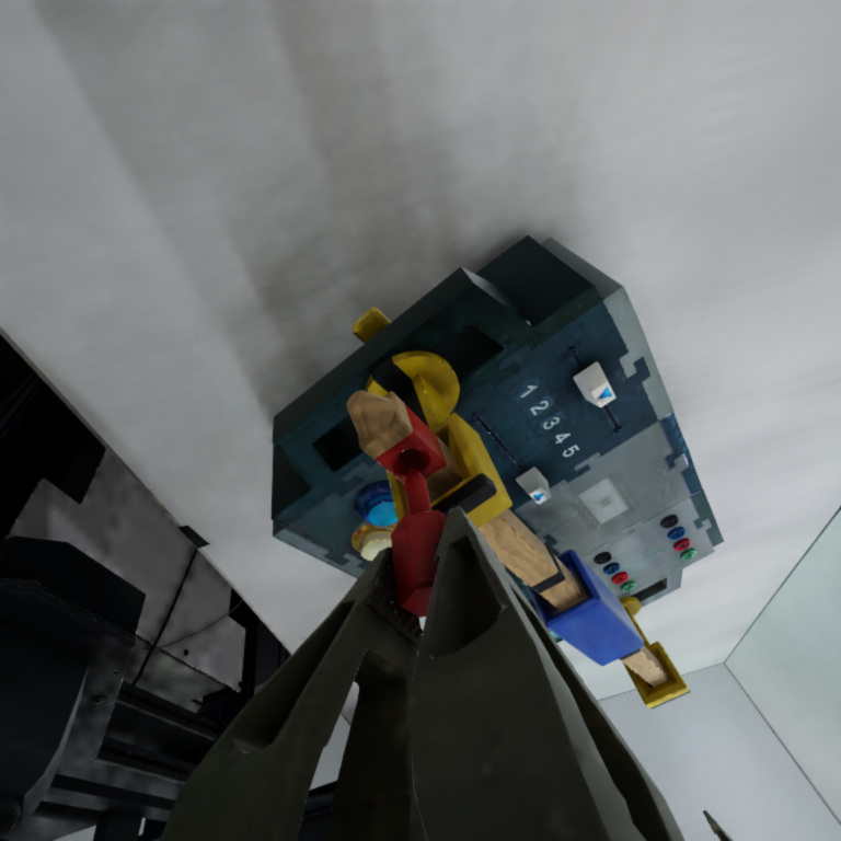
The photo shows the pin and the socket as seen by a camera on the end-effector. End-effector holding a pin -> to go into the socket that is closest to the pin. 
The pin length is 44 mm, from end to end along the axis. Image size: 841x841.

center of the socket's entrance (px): (411, 462)
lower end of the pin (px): (413, 471)
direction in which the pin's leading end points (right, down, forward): [-0.14, -0.65, 0.74]
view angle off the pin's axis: 48 degrees
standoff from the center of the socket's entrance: 2.2 mm
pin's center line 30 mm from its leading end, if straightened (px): (435, 549)
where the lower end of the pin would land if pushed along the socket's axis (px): (411, 466)

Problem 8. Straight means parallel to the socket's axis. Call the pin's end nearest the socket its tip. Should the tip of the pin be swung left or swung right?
It should be swung left.

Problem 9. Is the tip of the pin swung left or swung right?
It's swung right.

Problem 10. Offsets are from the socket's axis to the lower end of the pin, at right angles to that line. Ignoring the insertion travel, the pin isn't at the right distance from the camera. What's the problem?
It's too far from the camera.

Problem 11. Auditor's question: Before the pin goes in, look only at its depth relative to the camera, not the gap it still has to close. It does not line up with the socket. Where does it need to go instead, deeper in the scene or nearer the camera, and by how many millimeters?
Nearer the camera, 2.1 mm
